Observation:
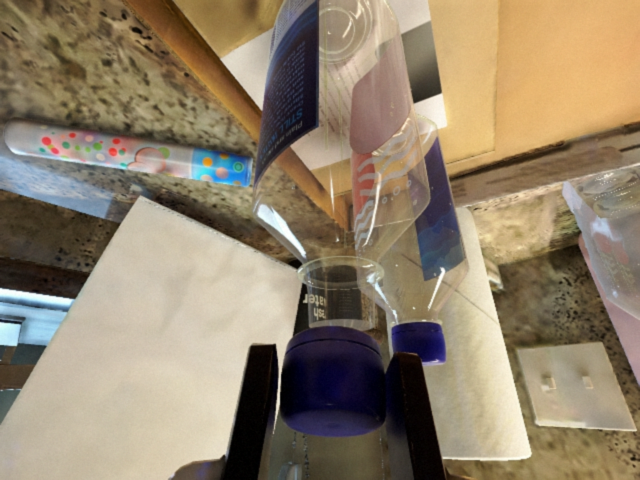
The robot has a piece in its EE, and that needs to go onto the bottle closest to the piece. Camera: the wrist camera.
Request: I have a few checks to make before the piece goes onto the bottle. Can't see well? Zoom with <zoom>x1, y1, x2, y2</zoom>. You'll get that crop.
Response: <zoom>210, 280, 380, 450</zoom>
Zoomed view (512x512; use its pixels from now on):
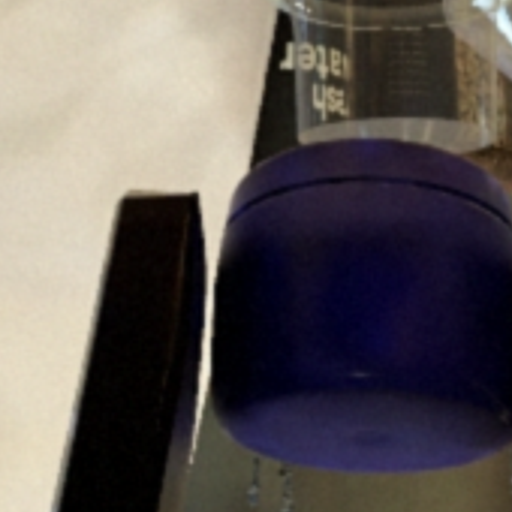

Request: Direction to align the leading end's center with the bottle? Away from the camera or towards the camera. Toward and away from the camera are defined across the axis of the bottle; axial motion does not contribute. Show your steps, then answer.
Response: Leading end at (370, 206), bottle at (396, 140)
Gap along the axis ≈ 7.6 mm
Pushed straight on, it lands at (368, 134)
Its miss has a component of 6.1 px towards the camera
Scale that way ≈ 1.77 px/mm
Offset = 6.1 / 1.77 = 3.4 mm
Final answer: Away

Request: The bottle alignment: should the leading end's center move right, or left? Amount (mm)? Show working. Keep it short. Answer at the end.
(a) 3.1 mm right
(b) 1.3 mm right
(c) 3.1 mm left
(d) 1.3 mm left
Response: Leading end at (370, 206), bottle at (396, 140)
Gap along the axis ≈ 7.6 mm
Pushed straight on, it lands at (368, 134)
Its miss has a component of 27.4 px left
Scale that way ≈ 8.94 px/mm
Offset = 27.4 / 8.94 = 3.1 mm
Final answer: a

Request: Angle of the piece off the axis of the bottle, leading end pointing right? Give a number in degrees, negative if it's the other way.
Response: +1

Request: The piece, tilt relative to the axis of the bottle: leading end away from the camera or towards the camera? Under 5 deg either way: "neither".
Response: Away

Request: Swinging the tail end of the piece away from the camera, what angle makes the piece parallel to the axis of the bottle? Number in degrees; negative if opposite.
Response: +19

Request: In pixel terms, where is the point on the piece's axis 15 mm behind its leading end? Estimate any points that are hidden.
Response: (369, 356)

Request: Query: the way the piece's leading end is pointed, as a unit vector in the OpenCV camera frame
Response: [0.03, -0.70, 0.71]

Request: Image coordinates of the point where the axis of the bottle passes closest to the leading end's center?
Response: (398, 210)

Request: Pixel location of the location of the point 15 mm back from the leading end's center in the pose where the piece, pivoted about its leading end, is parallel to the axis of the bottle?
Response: (372, 364)
